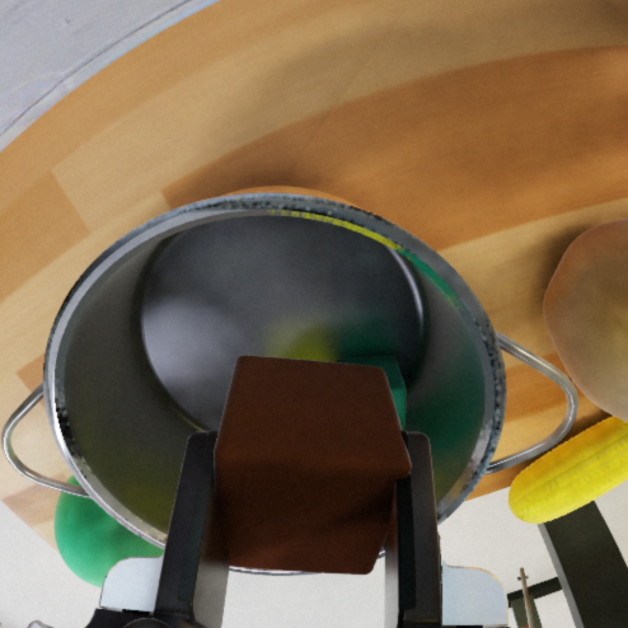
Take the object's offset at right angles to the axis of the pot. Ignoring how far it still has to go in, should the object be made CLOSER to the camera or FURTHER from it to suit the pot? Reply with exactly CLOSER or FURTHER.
FURTHER

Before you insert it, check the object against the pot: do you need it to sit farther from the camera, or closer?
Farther

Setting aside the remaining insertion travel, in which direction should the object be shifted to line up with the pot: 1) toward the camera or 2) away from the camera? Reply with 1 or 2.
2

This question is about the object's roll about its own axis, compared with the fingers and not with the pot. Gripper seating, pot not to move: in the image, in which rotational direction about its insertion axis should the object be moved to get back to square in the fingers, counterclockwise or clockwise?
Counterclockwise

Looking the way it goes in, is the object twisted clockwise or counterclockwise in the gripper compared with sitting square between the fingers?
It's twisted clockwise in the gripper.

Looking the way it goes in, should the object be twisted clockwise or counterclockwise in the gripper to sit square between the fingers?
It should be twisted counterclockwise in the gripper.

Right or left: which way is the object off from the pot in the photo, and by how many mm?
Right, 8.7 mm

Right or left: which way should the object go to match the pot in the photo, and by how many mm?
Left, 8.7 mm

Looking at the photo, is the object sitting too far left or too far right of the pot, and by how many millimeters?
Too far right, 8.7 mm
